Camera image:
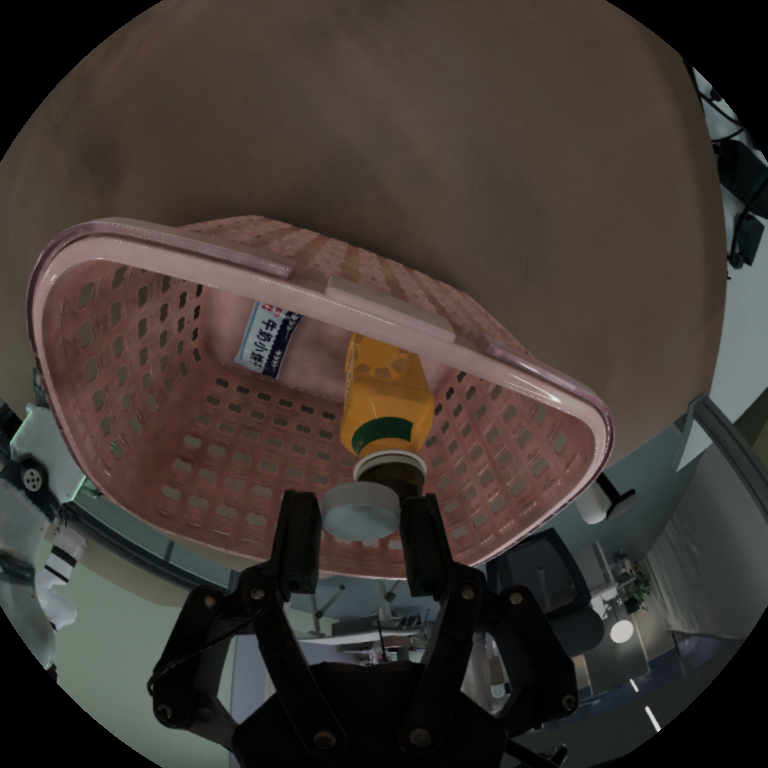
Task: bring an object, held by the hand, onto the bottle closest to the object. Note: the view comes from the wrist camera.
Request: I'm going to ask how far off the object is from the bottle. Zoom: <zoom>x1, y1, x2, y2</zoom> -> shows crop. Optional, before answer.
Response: <zoom>220, 380, 440, 600</zoom>
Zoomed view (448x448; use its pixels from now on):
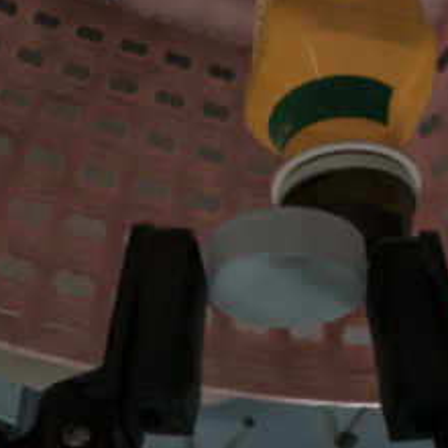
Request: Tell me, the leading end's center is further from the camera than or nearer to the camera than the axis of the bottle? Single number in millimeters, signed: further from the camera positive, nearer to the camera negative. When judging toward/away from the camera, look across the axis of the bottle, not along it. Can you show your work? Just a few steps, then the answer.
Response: Leading end at (286, 251), bottle at (350, 236)
Gap along the axis ≈ 8.6 mm
Pushed straight on, it lands at (285, 222)
Its miss has a component of 16.7 px nearer to the camera
Scale that way ≈ 2.06 px/mm
Offset = 16.7 / 2.06 = 8.1 mm
Answer: -8.1
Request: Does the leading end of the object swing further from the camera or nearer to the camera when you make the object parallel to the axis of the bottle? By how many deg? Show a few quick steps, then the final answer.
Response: Leading end at (286, 251)
10 mm back along its center line: (286, 286)
If it were straight, that would be at (286, 286)
The difference has a component of 0.4 px nearer to the camera
At about 1.94 px/mm, that's 0.4 / 1.94 = 0.2 mm
Its rear end leans asin(0.2 / 10) = 1° that way, so its leading end points further from the camera
Answer: nearer, 1°
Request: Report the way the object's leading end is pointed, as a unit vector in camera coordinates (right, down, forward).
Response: [-0.07, -0.58, 0.81]
